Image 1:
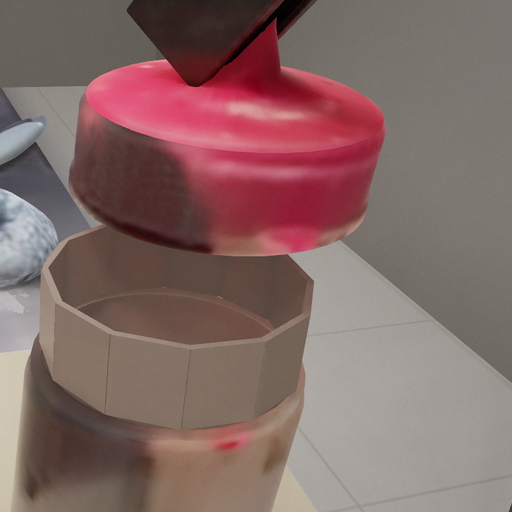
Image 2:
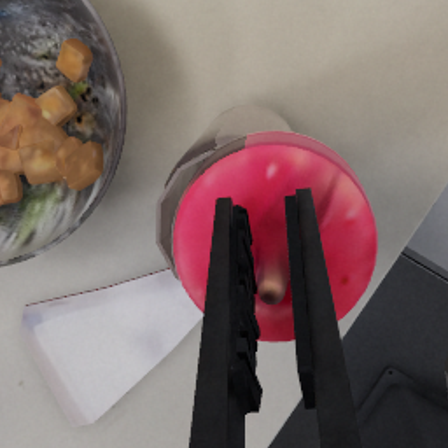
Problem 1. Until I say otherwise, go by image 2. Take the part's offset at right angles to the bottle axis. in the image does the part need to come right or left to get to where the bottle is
left
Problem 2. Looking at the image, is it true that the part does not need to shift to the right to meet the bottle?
Yes
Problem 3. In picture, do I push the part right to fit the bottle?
No
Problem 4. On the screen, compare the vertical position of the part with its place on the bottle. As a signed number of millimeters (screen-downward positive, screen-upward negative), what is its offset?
-3.1 mm
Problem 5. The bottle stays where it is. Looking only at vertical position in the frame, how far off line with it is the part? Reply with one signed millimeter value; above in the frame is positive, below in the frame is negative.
+3.1 mm
